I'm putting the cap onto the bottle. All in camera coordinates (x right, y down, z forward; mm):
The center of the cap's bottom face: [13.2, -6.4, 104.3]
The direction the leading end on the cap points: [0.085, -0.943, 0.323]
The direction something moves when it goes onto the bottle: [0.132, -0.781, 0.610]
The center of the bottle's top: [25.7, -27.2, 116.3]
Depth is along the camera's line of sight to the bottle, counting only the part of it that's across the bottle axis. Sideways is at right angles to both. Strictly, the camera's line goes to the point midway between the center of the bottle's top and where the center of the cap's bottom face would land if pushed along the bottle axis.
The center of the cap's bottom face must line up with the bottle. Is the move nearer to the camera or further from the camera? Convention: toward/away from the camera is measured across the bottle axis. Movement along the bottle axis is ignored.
nearer

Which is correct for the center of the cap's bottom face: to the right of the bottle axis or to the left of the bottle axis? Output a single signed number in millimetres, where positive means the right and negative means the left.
-9.6

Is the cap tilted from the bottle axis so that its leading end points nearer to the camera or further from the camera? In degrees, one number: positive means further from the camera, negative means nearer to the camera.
-19
